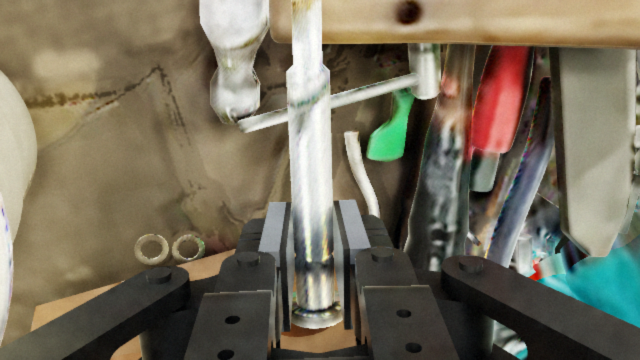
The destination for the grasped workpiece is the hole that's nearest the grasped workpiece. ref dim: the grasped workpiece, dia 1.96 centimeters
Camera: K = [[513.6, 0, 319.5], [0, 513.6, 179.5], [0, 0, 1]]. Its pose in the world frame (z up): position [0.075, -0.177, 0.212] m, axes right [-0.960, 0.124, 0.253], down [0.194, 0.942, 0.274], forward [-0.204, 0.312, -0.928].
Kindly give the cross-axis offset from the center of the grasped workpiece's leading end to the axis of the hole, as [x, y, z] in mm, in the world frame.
[3.3, 0.0, -3.7]
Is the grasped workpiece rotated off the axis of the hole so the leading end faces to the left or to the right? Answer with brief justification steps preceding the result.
Leading end at (316, 313)
50 mm back along its center line: (310, 159)
If it were straight, that would be at (293, 163)
The difference has a component of 17.4 px to the right
At about 3.48 px/mm, that's 17.4 / 3.48 = 5.0 mm
Its rear end leans asin(5.0 / 50) = 6° that way, so its leading end points to the left
So: Left
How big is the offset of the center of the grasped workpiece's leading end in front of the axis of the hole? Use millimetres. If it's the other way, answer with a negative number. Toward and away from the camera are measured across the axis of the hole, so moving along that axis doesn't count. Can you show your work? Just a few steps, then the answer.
Leading end at (316, 313), hole at (304, 314)
Gap along the axis ≈ 1.5 mm
Pushed straight in, it lands at (316, 317)
Its miss has a component of 5.6 px toward the viewer
Scale that way ≈ 1.75 px/mm
Offset = 5.6 / 1.75 = 3.2 mm
So: +3.2
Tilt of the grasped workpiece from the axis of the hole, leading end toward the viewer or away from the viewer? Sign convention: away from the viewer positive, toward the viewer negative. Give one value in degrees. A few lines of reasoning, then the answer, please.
Leading end at (316, 313)
50 mm back along its center line: (310, 159)
If it were straight, that would be at (293, 163)
The difference has a component of 1.4 px away from the viewer
At about 0.96 px/mm, that's 1.4 / 0.96 = 1.5 mm
Its rear end leans asin(1.5 / 50) = 2° that way, so its leading end points toward the viewer
So: -2
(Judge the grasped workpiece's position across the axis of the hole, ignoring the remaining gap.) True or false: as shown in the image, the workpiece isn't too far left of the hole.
True
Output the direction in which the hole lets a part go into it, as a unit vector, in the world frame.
[0.00, 1.00, 0.00]
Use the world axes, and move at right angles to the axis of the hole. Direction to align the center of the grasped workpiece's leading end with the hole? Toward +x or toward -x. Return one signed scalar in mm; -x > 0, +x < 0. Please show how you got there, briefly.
Move to the right ≈ -3.8 mm, along [-0.99, 0.00, 0.16]
Move away from the viewer ≈ 3.2 mm, along [-0.16, 0.00, -0.99]
x: -3.8 × -0.99 + 3.2 × -0.16 = 3.2 mm
So: -3.2
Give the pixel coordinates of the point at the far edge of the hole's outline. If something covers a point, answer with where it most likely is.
(301, 295)
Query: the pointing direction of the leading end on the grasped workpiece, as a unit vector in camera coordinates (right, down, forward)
[0.03, 0.96, 0.28]
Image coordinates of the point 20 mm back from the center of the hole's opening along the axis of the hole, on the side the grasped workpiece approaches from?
(295, 258)
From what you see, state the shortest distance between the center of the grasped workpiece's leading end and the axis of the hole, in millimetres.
5.0
